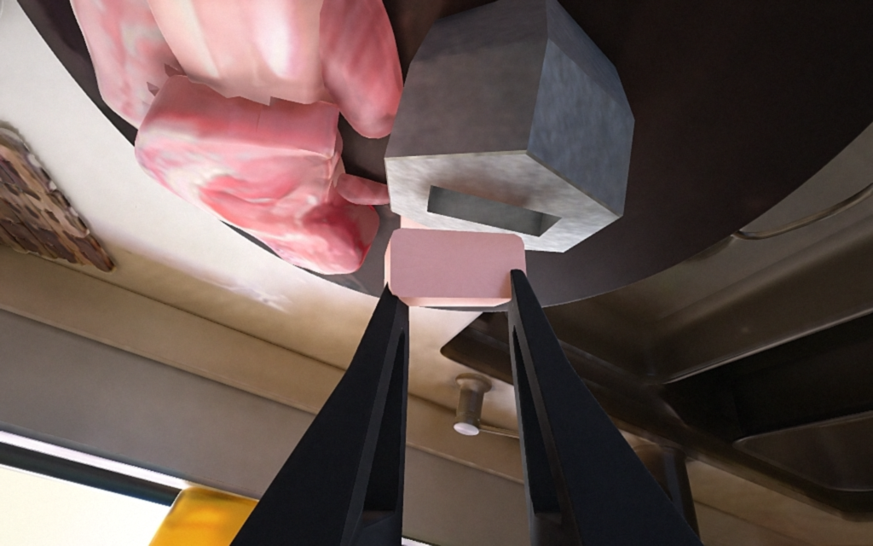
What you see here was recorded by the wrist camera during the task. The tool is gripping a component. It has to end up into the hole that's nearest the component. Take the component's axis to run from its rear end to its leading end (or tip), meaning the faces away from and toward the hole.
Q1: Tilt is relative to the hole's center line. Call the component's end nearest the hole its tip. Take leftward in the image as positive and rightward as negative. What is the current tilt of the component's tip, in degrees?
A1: 13.7°
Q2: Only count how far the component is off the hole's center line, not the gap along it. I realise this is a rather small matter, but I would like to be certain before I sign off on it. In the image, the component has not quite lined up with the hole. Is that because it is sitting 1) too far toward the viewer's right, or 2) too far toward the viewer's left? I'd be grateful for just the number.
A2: 2
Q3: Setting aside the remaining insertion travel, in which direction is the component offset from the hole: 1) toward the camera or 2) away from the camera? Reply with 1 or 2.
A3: 1
